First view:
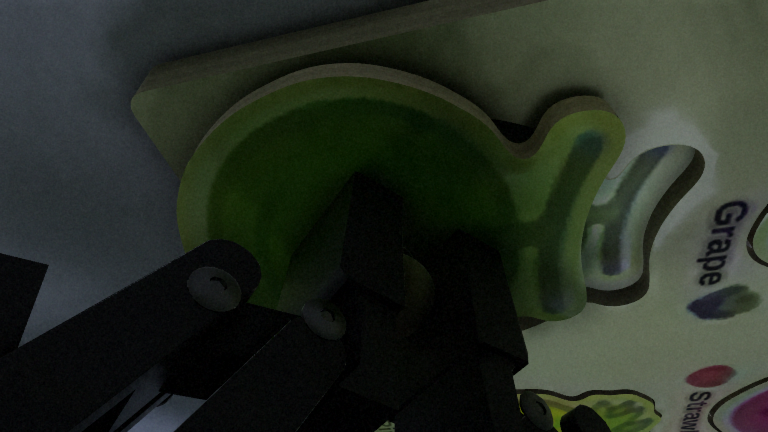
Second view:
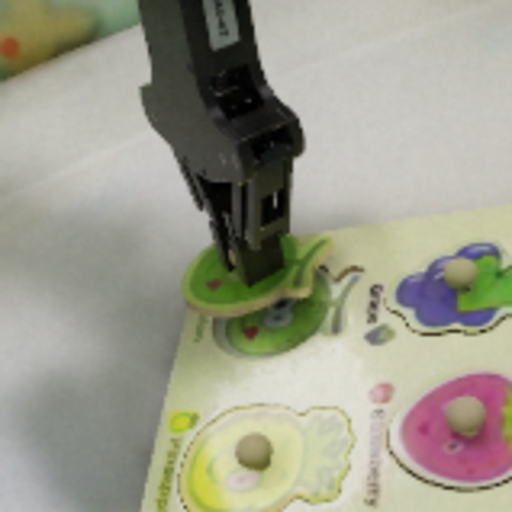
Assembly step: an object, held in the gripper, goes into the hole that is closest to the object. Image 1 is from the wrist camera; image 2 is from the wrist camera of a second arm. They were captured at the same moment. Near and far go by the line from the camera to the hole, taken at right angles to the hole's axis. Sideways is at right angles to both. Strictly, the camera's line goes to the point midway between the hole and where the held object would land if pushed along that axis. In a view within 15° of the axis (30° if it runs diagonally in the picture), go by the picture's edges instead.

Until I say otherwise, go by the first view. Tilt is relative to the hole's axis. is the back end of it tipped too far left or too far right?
right
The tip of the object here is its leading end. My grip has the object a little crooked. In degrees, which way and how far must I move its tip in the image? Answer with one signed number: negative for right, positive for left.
-2°
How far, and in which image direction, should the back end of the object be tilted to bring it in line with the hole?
2° to the left
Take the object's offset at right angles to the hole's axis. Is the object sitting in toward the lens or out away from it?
in
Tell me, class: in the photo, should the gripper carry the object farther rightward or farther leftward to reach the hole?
It should carry it farther rightward.
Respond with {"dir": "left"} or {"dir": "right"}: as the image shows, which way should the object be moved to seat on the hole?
{"dir": "right"}
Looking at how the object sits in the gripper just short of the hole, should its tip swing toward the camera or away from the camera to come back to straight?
Its tip should swing 7° toward the camera.
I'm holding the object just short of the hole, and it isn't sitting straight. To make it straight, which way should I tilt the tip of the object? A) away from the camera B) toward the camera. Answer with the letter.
B
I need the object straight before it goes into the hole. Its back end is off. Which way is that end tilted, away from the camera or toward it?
Toward the camera.
